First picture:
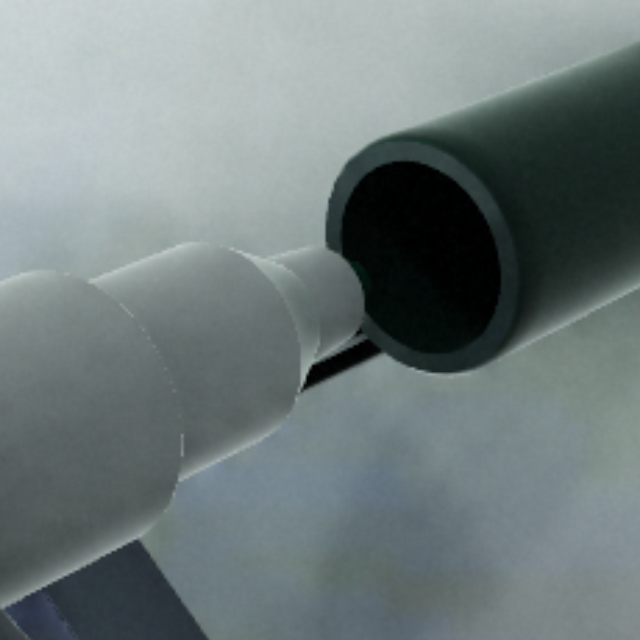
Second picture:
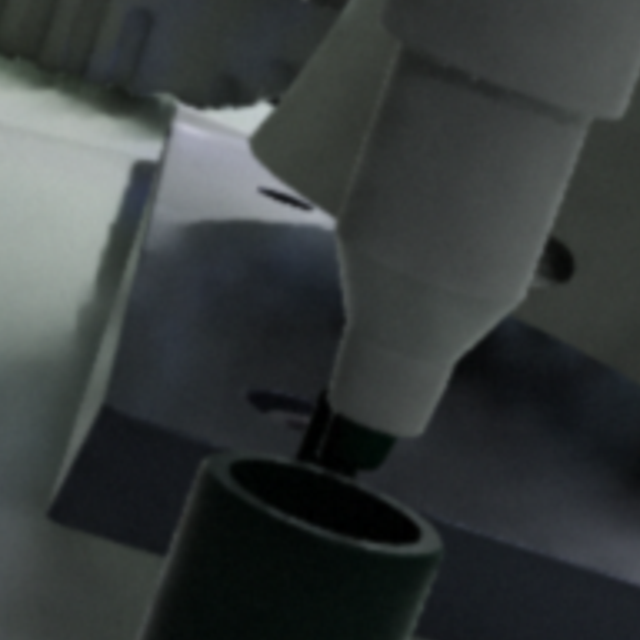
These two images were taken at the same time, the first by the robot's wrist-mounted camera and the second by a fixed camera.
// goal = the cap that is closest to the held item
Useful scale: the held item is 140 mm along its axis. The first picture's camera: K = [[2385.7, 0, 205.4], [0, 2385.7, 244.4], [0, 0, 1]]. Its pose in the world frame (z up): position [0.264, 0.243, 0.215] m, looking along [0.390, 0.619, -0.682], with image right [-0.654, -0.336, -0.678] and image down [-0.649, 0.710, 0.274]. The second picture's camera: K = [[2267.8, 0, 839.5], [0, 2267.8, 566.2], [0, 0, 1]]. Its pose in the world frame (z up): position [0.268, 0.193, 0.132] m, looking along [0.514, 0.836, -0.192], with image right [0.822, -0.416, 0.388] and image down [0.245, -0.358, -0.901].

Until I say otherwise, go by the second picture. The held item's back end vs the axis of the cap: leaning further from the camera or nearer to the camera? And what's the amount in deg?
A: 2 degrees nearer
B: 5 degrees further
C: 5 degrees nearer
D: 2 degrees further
C
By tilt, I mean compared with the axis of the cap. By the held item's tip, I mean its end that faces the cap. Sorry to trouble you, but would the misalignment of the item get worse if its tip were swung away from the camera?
Yes
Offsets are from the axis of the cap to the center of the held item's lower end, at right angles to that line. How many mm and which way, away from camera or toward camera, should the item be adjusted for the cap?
4.0 mm toward the camera.
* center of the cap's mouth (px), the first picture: [419, 257]
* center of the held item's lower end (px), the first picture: [358, 279]
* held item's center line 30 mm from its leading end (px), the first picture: [72, 408]
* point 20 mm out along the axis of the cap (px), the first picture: [225, 345]
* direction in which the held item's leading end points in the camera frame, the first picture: [0.63, -0.25, 0.74]
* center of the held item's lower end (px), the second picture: [356, 467]
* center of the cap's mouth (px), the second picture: [326, 502]
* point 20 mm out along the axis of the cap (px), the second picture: [428, 235]
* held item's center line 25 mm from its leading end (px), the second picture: [475, 138]
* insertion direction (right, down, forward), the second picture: [-0.39, 0.90, 0.19]
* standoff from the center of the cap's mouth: 2.2 mm
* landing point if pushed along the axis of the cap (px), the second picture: [345, 495]
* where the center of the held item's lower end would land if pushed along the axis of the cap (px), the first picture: [378, 270]
